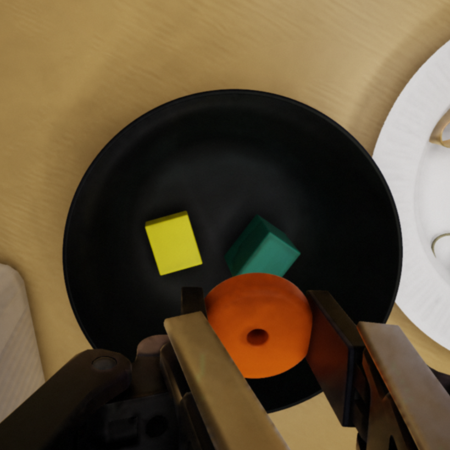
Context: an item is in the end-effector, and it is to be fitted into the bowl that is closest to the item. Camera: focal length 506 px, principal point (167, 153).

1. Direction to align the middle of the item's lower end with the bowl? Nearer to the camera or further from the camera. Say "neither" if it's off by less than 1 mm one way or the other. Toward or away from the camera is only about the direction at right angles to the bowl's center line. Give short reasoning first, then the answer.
Leading end at (253, 315), bowl at (231, 260)
Gap along the axis ≈ 89.1 mm
Pushed straight in, it lands at (226, 237)
Its miss has a component of 24.0 px nearer to the camera
Scale that way ≈ 1.94 px/mm
Offset = 24.0 / 1.94 = 12.4 mm
So: Further
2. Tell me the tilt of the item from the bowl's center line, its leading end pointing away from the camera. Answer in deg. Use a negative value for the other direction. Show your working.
If it were straight, the item would be seen about 26° from end-on
It's seen about 42° from end-on
Its back end leans 42 - 26 = 16° further from the camera, so its leading end points nearer to the camera
So: -16
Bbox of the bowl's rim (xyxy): [66, 94, 397, 414]
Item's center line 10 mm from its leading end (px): (257, 338)
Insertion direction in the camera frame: [0.02, -0.12, 0.99]
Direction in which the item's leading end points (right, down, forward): [0.01, -0.40, 0.92]
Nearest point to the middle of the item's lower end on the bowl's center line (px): (260, 351)
